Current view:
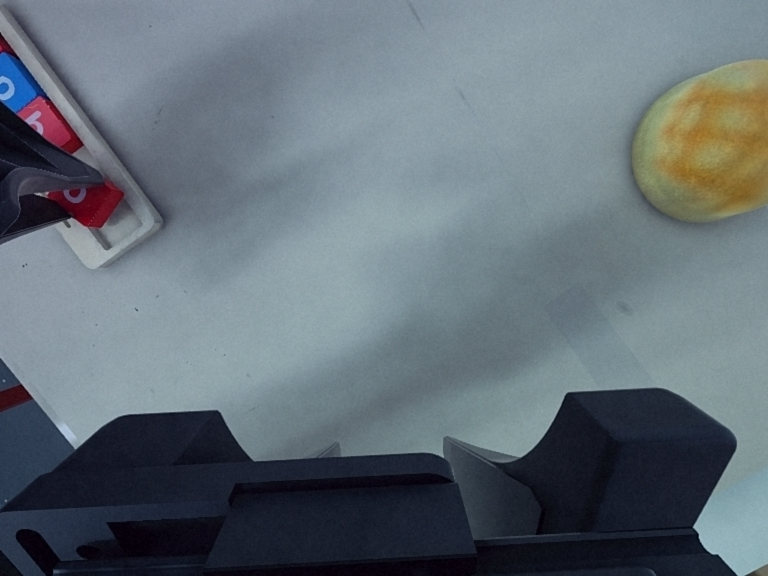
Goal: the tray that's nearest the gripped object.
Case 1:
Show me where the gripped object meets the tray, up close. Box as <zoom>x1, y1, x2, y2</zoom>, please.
<zoom>0, 60, 210, 270</zoom>
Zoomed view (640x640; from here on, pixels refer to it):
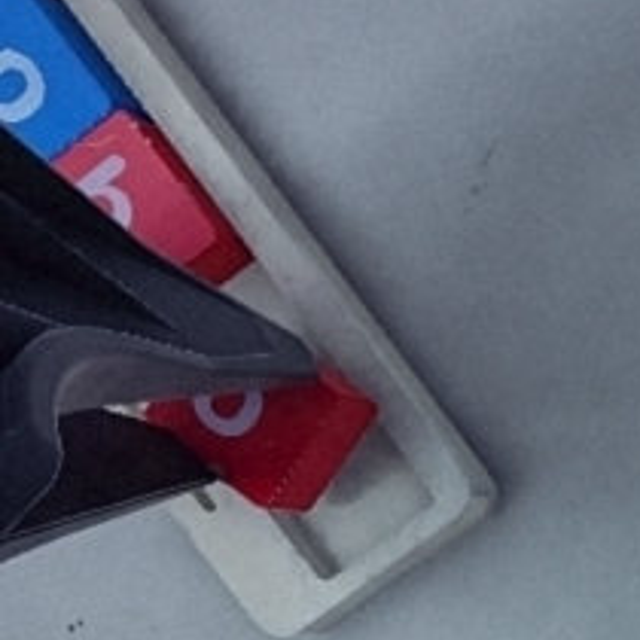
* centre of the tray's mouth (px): (282, 413)
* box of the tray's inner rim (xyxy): [121, 233, 439, 585]
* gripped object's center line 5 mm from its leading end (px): (261, 412)
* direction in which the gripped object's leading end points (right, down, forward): [0.00, -0.11, 0.99]
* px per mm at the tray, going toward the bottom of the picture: 4.5
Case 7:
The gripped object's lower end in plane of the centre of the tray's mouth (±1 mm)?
yes
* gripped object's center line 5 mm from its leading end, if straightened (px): (261, 412)
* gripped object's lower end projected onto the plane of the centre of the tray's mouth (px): (287, 417)
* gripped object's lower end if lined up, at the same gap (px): (279, 412)
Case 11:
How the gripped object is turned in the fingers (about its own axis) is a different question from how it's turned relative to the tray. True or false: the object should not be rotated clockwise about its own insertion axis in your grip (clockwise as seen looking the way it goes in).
False
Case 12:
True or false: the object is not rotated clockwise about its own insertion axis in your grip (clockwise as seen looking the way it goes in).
True
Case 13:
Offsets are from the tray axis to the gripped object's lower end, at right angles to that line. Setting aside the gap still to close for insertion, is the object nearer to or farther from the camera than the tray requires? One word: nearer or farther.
nearer
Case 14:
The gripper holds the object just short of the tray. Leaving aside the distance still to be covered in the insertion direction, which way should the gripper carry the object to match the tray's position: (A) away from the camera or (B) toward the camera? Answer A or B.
A
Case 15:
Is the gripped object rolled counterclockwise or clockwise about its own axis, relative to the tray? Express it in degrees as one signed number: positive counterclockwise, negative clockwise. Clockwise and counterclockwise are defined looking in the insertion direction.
17
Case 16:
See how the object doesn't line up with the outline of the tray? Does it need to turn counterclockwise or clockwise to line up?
clockwise
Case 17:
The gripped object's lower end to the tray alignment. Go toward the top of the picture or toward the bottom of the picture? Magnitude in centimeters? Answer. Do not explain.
up, 0.08 cm
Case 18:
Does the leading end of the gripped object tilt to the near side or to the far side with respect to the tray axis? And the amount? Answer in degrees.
0°
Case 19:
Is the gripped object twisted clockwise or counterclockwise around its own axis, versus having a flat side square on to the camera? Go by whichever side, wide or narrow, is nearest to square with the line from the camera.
clockwise
